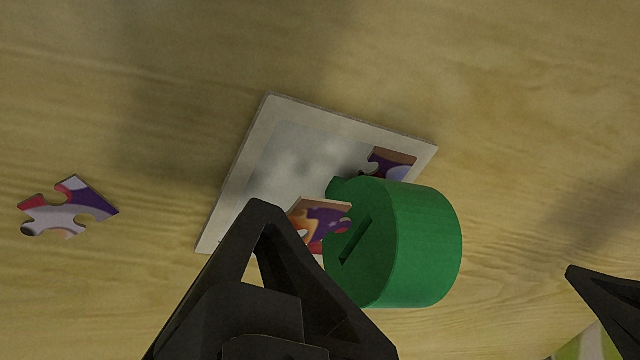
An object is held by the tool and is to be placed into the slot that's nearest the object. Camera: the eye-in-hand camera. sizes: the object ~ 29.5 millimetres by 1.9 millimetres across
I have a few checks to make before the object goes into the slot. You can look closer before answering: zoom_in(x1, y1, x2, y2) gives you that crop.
zoom_in(250, 130, 420, 300)
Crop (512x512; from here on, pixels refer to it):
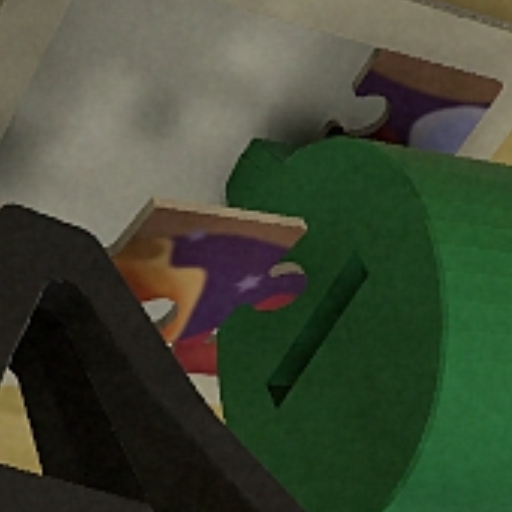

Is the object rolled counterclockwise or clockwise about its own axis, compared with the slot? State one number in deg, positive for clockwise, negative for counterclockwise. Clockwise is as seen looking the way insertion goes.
5

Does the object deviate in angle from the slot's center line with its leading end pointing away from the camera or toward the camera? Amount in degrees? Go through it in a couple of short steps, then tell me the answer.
If it were straight, the object would be seen about 56° from end-on
It's seen about 45° from end-on
Its back end leans 56 - 45 = 11° toward the camera, so its leading end points away from the camera
Answer: away, 11°

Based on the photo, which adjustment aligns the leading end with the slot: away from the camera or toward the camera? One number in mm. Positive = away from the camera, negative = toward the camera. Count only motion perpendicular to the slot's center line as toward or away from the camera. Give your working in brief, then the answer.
Leading end at (298, 289), slot at (314, 331)
Gap along the axis ≈ 6.6 mm
Pushed straight in, it lands at (332, 292)
Its miss has a component of 13.9 px toward the camera
Scale that way ≈ 3.47 px/mm
Offset = 13.9 / 3.47 = 4.0 mm
Answer: 4.0

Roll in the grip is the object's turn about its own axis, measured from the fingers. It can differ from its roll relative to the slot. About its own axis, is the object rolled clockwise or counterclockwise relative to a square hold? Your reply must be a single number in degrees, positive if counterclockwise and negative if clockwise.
0

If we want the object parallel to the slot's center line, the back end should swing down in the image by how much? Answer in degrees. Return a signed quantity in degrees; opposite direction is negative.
0

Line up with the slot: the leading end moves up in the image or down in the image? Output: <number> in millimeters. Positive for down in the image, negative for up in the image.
6.7

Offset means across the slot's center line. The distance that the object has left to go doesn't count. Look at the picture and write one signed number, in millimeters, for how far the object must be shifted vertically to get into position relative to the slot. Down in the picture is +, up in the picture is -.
+6.7 mm

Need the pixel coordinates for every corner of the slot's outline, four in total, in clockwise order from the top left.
(355, 248), (369, 274), (276, 410), (265, 384)

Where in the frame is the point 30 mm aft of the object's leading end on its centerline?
(153, 274)

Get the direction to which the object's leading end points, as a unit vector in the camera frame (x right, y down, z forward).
[0.75, 0.14, 0.64]
